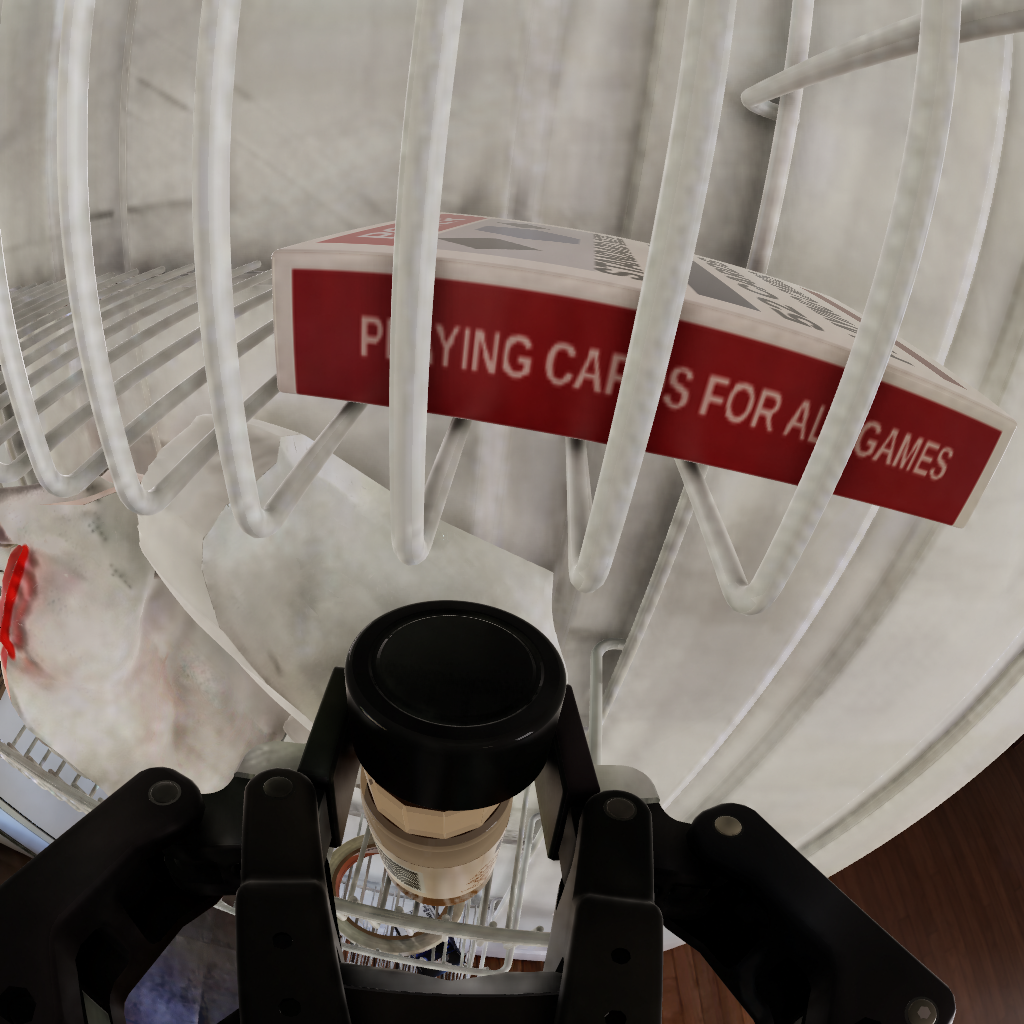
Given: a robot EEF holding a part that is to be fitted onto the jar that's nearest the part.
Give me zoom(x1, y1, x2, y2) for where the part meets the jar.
zoom(260, 640, 580, 960)
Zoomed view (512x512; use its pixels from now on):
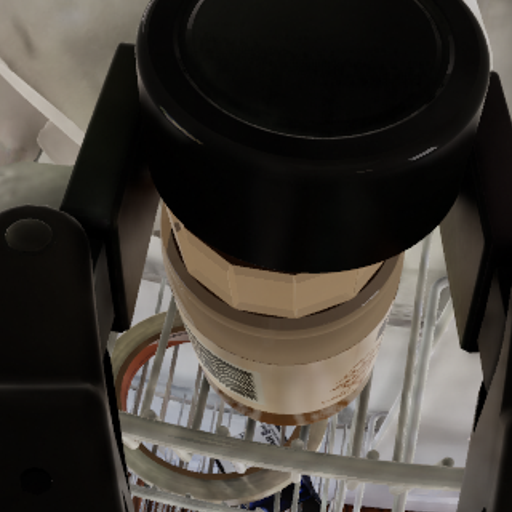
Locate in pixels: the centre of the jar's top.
(282, 172)
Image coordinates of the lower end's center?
(306, 141)
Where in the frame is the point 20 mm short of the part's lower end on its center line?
(314, 35)
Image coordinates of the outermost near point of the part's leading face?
(305, 274)
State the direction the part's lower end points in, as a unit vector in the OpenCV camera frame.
[-0.12, 0.90, 0.41]
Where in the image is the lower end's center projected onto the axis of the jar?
(282, 118)
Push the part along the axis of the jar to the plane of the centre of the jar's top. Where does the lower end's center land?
(303, 193)
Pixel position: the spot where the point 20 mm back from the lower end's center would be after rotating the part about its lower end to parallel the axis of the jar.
(311, 56)
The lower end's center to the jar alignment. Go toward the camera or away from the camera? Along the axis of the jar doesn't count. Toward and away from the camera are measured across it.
away
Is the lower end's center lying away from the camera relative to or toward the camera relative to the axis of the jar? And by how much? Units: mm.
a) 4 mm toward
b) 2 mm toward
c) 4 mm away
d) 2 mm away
a
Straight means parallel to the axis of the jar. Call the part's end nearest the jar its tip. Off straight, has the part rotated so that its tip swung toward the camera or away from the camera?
Toward the camera
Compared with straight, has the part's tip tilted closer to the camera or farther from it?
Closer to the camera.
